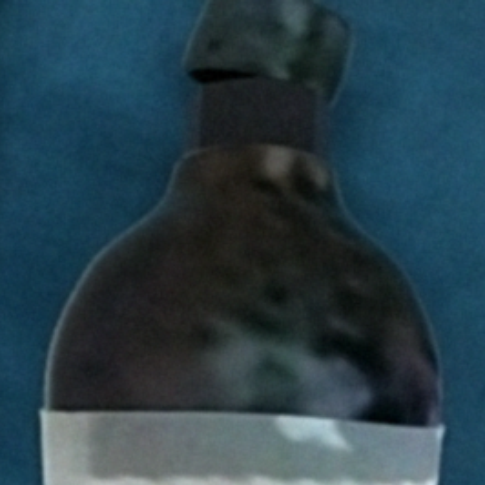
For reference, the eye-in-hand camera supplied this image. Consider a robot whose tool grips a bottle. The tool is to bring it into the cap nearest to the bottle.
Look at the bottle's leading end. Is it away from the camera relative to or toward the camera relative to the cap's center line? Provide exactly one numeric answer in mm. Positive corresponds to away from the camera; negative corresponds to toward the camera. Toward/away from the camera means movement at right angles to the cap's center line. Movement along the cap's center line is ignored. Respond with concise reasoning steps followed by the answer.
Leading end at (258,103), cap at (256,88)
Gap along the axis ≈ 5.9 mm
Pushed straight in, it lands at (269,74)
Its miss has a component of 16.9 px toward the camera
Scale that way ≈ 1.23 px/mm
Offset = 16.9 / 1.23 = 13.7 mm
Answer: -13.7
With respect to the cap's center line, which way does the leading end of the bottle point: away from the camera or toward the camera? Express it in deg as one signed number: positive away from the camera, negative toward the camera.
13
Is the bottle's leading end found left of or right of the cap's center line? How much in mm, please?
1.2 mm right
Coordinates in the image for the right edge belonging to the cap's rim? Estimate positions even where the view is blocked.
(322,107)
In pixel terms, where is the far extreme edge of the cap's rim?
(252,100)
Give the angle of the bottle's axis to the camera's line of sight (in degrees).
66
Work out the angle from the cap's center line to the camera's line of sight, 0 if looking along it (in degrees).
77
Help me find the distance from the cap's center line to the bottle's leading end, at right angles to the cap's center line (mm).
13.8
